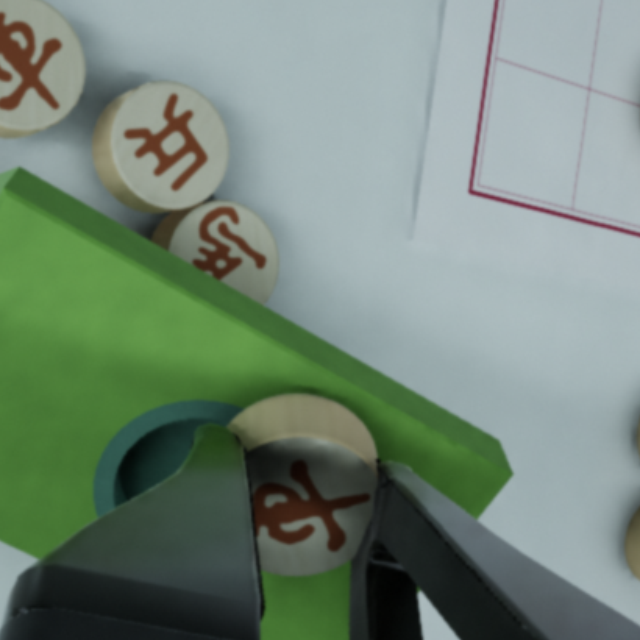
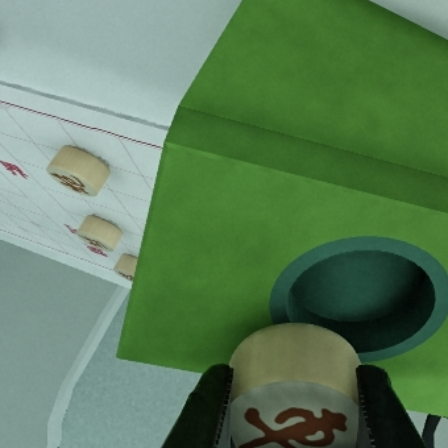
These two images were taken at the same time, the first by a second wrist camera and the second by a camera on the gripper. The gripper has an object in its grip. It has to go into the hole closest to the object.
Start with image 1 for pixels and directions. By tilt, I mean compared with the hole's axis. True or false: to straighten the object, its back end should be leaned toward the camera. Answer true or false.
true
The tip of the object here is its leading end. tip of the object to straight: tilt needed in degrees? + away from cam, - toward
+5°
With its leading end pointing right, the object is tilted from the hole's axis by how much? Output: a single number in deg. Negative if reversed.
0
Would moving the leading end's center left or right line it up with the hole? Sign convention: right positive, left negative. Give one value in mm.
-14.4
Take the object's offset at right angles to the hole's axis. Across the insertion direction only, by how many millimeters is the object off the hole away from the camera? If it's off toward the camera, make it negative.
-8.9 mm
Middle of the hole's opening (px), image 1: (200, 495)
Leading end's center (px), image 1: (294, 460)
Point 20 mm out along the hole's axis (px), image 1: (194, 569)
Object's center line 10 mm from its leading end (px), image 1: (297, 499)
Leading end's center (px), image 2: (295, 368)
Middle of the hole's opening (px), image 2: (360, 305)
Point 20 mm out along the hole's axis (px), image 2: (376, 411)
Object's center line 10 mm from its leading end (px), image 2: (294, 418)
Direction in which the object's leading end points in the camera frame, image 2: [0.01, -0.44, 0.90]
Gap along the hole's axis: 4.4 mm
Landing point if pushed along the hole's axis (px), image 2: (295, 348)
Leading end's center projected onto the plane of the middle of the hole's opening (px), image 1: (294, 446)
